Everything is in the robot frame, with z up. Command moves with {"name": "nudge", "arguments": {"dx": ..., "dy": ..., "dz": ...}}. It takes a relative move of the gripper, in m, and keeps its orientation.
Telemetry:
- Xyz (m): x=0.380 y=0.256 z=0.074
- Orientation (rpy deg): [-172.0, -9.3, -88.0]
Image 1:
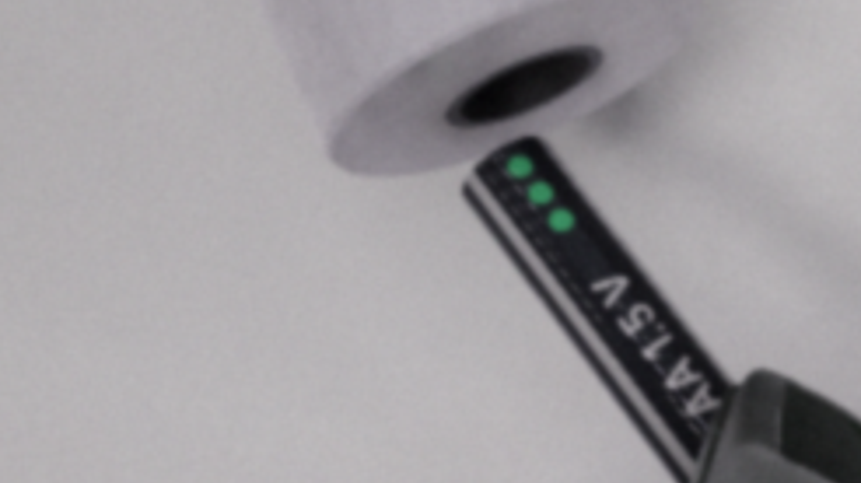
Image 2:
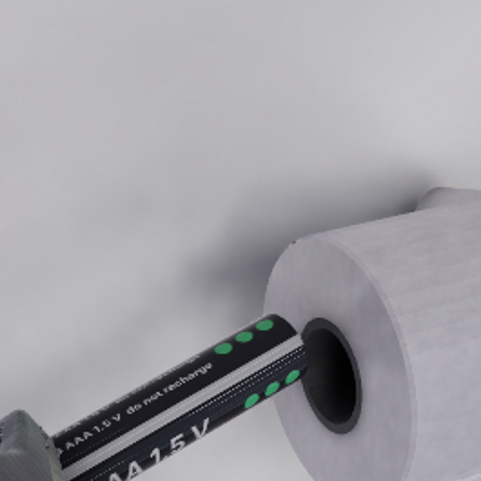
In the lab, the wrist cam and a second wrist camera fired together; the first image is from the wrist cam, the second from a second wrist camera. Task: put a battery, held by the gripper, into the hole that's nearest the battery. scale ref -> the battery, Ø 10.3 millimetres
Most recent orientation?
[-172.0, -9.3, -88.0]
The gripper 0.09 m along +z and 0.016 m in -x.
{"name": "nudge", "arguments": {"dx": -0.016, "dy": 0.000, "dz": 0.090}}
